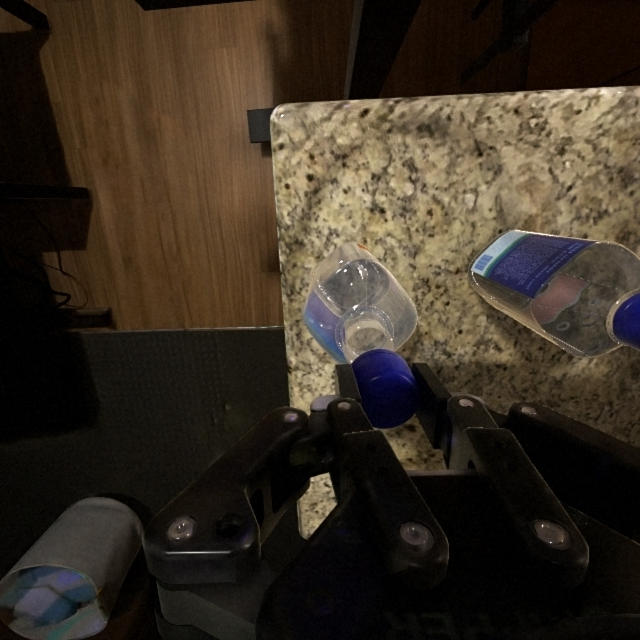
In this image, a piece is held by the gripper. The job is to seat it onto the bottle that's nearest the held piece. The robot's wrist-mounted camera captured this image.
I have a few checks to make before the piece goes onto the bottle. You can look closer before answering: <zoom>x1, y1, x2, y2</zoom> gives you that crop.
<zoom>310, 280, 470, 440</zoom>
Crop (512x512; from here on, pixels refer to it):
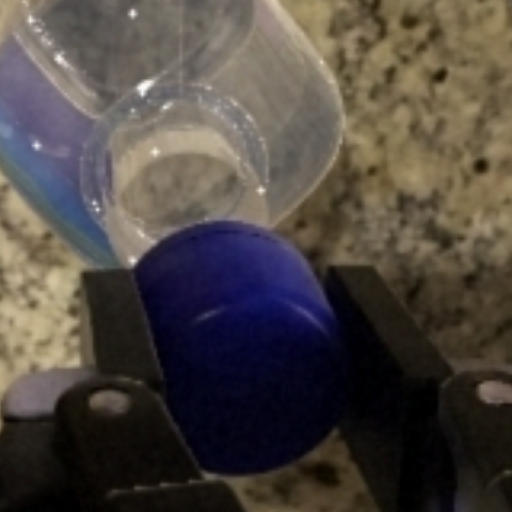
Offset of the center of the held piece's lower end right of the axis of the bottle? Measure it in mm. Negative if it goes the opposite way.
0.8
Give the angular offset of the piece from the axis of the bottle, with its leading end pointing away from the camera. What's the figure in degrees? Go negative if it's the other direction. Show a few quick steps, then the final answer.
If it were straight, the piece would be seen about 28° from end-on
It's seen about 31° from end-on
Its tail end leans 31 - 28 = 3° away from the camera, so its leading end points toward the camera
=> -3
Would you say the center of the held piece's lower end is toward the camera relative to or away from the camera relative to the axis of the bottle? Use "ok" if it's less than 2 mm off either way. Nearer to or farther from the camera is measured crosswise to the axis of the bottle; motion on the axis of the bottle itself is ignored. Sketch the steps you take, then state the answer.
Leading end at [217, 311], bottle at [186, 218]
Gap along the axis ≈ 9.0 mm
Pushed straight on, it lands at [210, 285]
Its miss has a component of 70.9 px away from the camera
Scale that way ≈ 5.83 px/mm
Offset = 70.9 / 5.83 = 12.2 mm
=> away
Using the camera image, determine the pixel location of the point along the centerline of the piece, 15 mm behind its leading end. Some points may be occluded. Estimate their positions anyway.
[236, 365]
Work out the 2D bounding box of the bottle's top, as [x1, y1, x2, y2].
[105, 142, 268, 291]
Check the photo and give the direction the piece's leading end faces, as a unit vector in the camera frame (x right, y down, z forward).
[-0.03, -0.34, 0.94]
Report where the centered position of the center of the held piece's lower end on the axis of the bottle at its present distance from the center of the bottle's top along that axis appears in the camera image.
[192, 241]
